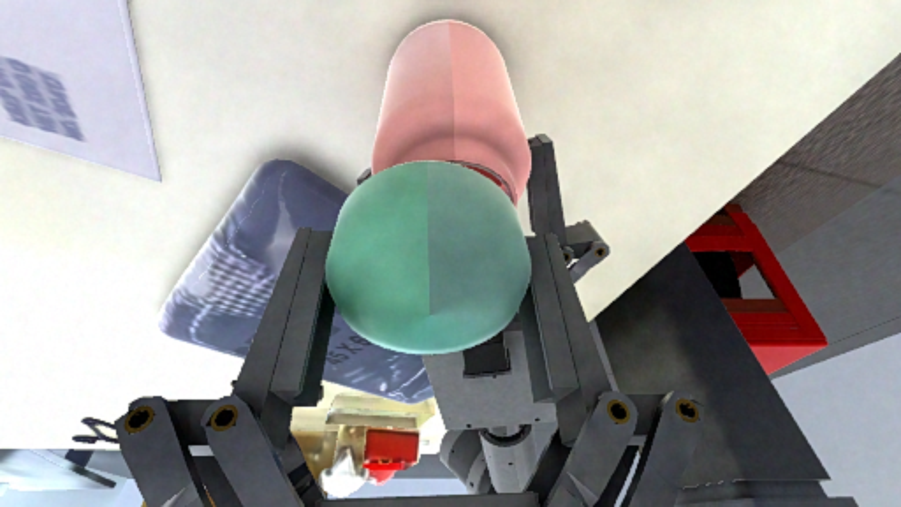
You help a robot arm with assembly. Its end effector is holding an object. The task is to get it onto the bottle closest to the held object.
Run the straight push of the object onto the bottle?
Not yet. Swing the object's rear end 12° to the far side, pivoting on its leading end. Move the object 10.3 mm right. Then guide it straight on.
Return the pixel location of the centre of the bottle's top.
(453, 209)
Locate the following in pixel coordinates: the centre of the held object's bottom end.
(429, 239)
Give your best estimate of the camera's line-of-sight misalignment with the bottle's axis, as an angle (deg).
43°
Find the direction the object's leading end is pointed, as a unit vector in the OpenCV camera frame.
[-0.05, -0.62, 0.78]
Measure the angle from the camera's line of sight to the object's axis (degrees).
36°
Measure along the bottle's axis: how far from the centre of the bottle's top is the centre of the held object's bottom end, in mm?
18.3 mm
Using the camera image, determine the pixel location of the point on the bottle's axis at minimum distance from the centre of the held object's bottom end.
(454, 239)
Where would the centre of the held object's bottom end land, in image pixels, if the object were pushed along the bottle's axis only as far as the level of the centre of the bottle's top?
(430, 209)
